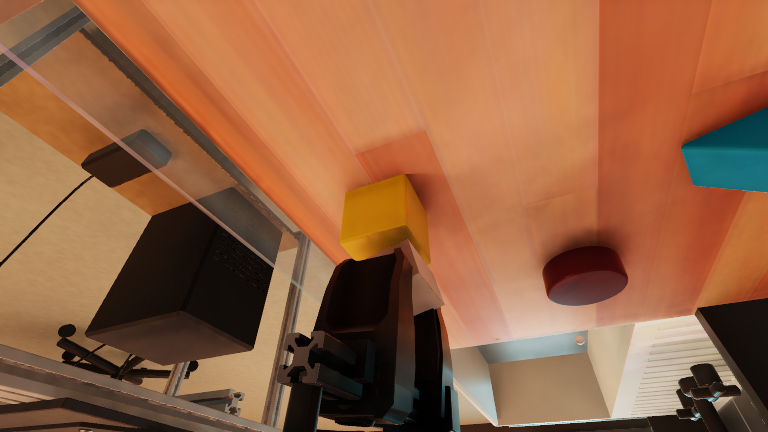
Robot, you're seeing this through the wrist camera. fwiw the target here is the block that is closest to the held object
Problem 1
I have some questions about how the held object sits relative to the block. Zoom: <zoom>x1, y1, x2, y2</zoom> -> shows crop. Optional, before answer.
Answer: <zoom>330, 190, 490, 350</zoom>
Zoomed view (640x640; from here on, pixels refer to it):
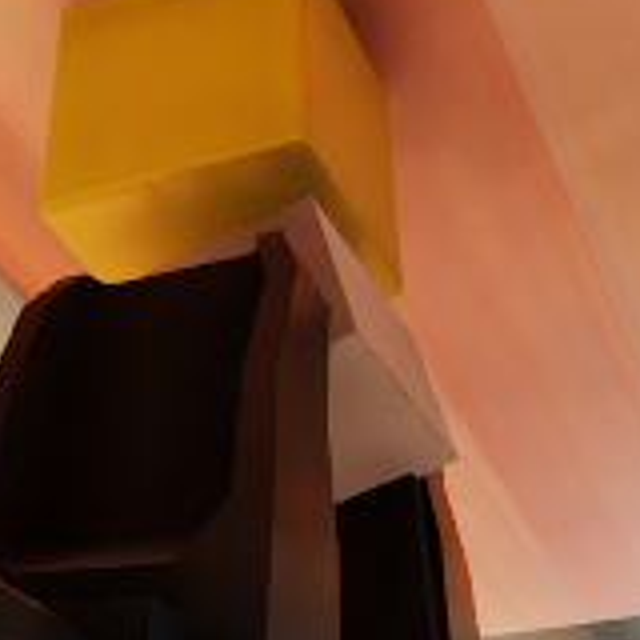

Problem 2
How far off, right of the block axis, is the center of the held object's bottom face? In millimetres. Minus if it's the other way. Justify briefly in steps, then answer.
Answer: Leading end at [231, 332], block at [226, 258]
Gap along the axis ≈ 10.7 mm
Pushed straight on, it lands at [232, 241]
Its miss has a component of 5.7 px right
Scale that way ≈ 9.77 px/mm
Offset = 5.7 / 9.77 = 0.6 mm
Answer: 0.6

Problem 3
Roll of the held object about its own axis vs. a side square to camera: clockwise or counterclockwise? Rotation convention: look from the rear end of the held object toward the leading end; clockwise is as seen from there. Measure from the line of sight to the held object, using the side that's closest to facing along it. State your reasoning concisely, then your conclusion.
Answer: Across its leading end, its midline runs from [101, 391] to [366, 270]
Square to the camera, that would run from [86, 372] to [375, 292]
So it's rolled about 16° counterclockwise
Answer: counterclockwise

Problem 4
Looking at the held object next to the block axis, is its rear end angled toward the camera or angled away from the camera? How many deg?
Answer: toward, 2°

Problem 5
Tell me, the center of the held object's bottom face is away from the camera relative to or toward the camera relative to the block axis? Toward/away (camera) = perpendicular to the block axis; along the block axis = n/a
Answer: toward

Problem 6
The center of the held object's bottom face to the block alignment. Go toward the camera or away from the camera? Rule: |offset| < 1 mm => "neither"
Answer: away
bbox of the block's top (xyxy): [29, 139, 409, 356]
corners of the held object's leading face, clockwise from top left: [26, 328], [311, 195], [414, 335], [165, 445]
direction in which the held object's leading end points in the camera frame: [-0.22, -0.72, 0.66]
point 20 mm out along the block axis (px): [224, 435]
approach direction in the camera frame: [0.01, -0.76, 0.65]
